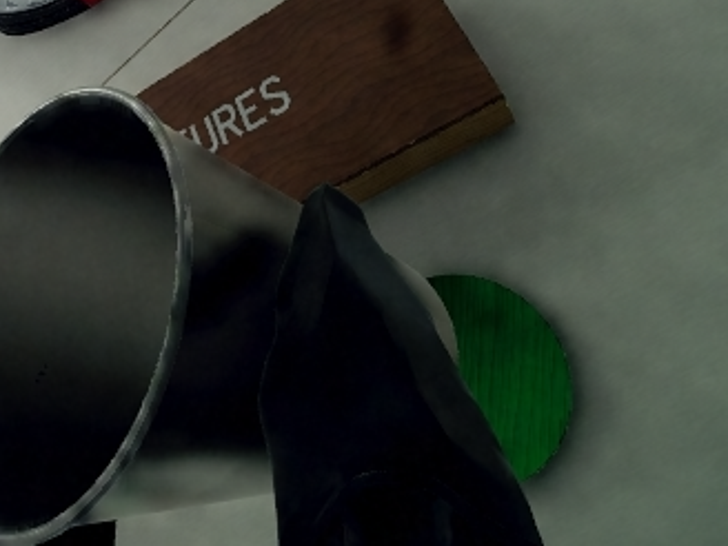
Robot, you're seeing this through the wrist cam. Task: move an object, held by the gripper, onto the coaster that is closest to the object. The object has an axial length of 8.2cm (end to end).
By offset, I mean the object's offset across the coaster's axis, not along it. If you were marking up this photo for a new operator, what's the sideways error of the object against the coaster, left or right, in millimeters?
Right, 16.2 mm

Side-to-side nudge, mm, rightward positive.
-16.2 mm

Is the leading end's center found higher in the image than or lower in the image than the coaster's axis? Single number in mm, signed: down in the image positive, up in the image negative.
+4.1

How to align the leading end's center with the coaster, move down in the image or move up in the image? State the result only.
up

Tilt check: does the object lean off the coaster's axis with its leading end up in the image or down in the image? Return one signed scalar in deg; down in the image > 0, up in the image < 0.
+3

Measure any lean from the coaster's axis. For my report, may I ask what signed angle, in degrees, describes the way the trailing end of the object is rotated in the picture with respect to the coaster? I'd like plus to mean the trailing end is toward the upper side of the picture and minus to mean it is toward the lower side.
+3°
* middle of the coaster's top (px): (457, 378)
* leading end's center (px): (361, 359)
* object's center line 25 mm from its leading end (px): (287, 344)
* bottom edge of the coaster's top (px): (470, 494)
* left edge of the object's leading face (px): (278, 366)
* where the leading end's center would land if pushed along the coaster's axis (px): (499, 388)
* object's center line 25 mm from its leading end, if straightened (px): (318, 350)
